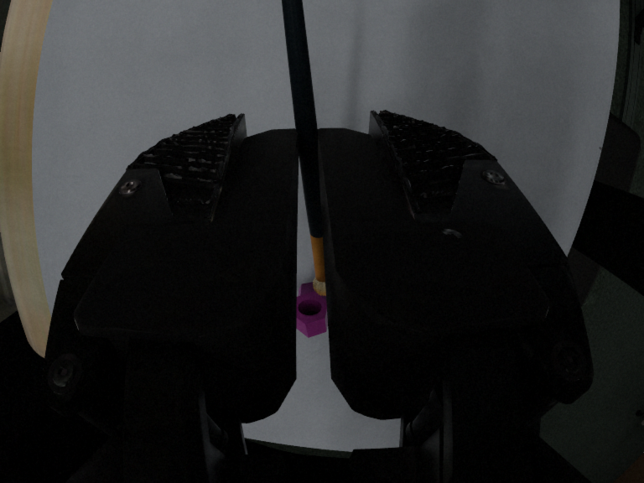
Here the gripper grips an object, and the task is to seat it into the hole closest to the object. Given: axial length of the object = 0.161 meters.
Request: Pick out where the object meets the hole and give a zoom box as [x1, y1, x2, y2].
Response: [260, 240, 360, 340]
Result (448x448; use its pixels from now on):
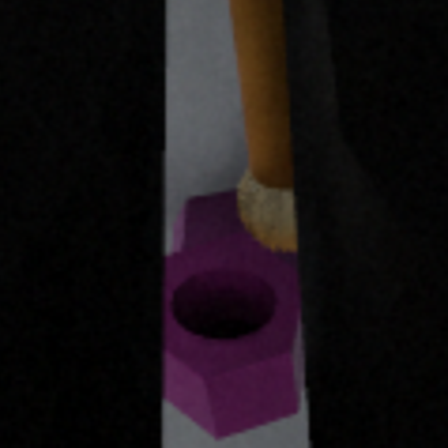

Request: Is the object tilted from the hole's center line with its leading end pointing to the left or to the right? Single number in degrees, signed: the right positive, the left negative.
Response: 1

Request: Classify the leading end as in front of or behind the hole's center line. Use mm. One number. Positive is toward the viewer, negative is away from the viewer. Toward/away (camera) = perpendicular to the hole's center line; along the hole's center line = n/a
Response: 2

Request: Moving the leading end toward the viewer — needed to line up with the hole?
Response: No

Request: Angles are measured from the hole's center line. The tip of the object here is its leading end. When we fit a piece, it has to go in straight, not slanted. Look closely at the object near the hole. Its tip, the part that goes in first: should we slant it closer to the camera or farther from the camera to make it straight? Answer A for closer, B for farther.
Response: A
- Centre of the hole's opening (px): (223, 303)
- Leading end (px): (292, 234)
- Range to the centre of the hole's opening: 19.6 cm
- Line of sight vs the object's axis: 30°
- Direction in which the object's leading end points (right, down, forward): [0.07, 0.62, 0.78]
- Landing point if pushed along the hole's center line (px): (299, 308)
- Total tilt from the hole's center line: 4°
